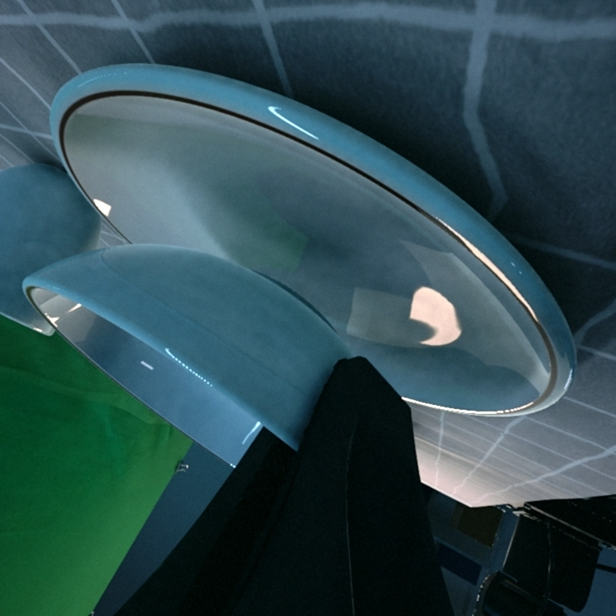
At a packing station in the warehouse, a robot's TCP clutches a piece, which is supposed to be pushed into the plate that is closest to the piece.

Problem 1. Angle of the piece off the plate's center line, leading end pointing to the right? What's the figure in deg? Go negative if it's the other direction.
7
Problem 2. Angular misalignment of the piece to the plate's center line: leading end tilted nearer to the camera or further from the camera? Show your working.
If it were straight, the piece would be seen about 77° from end-on
It's seen about 66° from end-on
Its back end leans 77 - 66 = 11° nearer to the camera, so its leading end points further from the camera
So: Further
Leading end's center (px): x=278, y=322
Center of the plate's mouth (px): x=290, y=302
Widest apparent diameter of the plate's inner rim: 538 px
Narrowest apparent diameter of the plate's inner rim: 183 px
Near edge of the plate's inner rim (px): x=360, y=176
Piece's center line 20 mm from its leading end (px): x=246, y=366
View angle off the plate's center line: 73°
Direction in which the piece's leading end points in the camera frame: [0.51, -0.72, 0.47]
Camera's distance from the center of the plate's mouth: 14.9 cm
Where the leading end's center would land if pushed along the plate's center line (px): x=289, y=301
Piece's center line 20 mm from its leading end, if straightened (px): x=250, y=371
